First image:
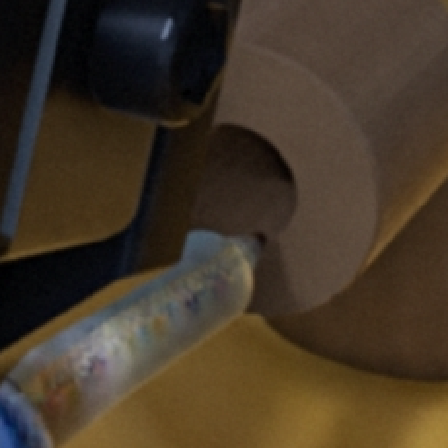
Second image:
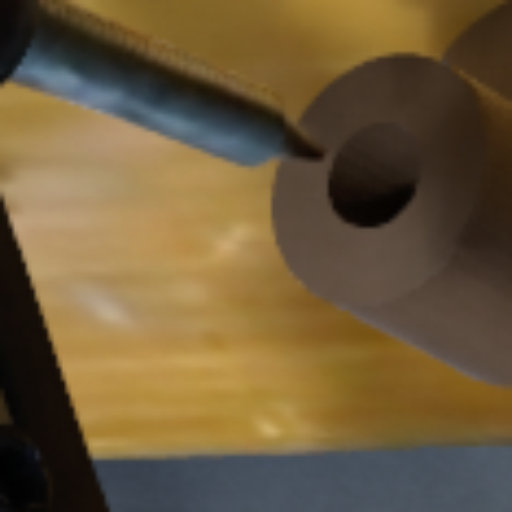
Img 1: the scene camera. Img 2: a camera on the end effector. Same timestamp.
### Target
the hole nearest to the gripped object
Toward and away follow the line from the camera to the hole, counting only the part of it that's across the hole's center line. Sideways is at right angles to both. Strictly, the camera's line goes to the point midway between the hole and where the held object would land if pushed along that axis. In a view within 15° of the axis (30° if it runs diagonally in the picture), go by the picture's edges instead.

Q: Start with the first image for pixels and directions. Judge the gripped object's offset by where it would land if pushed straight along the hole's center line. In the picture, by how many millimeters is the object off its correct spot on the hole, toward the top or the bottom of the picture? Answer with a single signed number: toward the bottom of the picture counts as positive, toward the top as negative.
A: +3.9 mm

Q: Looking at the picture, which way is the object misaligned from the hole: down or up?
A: Down

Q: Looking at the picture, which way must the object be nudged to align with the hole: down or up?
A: Up

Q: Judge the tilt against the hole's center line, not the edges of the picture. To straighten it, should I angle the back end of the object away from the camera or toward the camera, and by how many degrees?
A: Away from the camera, 6.7 degrees

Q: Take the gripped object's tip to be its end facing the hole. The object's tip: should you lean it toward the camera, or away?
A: toward

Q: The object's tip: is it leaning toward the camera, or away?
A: away

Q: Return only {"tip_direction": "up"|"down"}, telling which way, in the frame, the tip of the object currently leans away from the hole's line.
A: {"tip_direction": "down"}

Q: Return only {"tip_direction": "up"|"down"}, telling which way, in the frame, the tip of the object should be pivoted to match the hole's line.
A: {"tip_direction": "up"}
